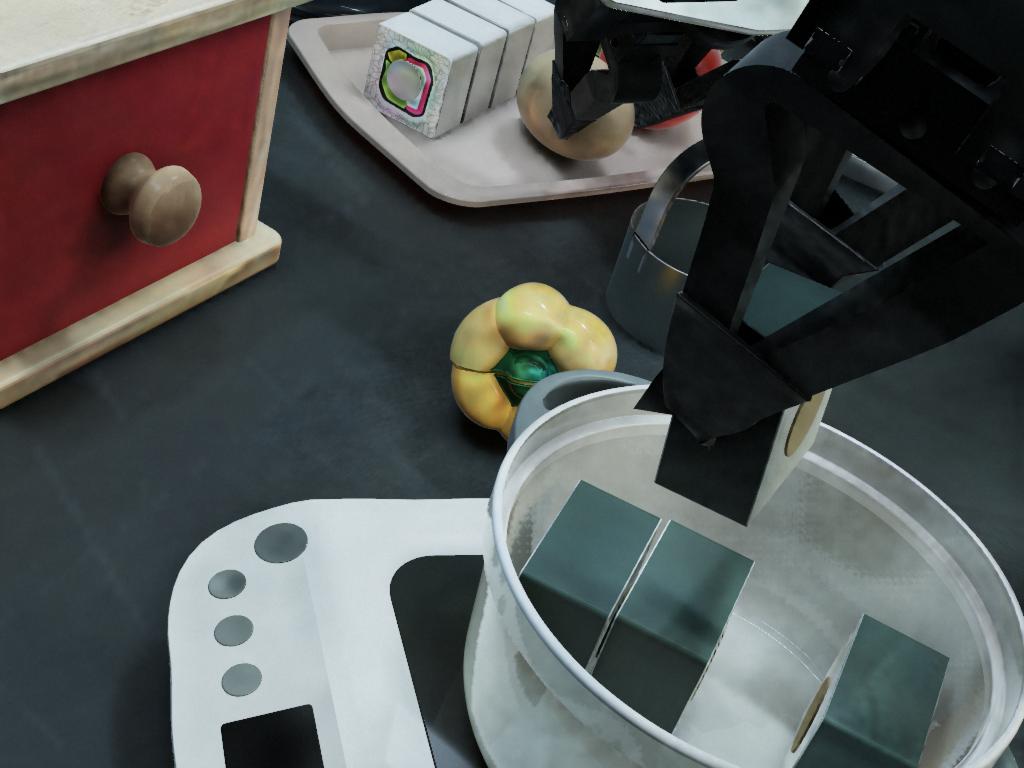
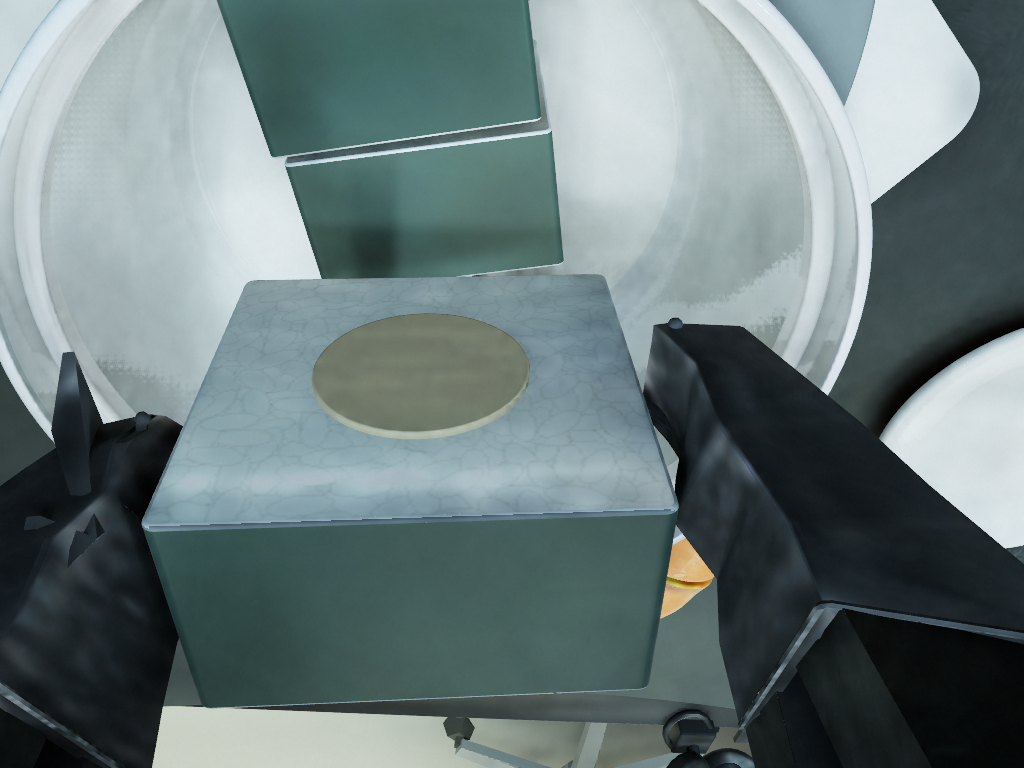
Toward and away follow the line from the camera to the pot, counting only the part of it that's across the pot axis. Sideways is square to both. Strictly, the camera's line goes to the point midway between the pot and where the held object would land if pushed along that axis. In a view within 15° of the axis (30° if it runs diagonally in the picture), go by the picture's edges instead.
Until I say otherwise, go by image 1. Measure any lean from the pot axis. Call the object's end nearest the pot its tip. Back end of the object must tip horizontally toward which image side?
Right

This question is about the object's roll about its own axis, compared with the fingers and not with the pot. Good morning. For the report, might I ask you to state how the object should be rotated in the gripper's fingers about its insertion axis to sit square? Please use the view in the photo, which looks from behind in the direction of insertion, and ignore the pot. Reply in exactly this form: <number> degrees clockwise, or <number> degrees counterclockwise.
4.4 degrees counterclockwise

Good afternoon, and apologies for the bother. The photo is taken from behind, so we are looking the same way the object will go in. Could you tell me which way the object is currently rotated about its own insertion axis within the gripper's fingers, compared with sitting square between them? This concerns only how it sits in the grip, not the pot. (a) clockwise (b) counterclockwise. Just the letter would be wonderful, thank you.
a

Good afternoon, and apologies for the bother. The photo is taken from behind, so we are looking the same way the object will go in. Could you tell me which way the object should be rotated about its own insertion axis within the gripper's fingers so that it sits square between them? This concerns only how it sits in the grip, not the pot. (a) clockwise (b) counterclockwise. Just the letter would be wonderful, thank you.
b

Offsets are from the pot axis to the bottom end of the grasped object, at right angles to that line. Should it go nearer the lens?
Yes

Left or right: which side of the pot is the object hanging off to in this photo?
left
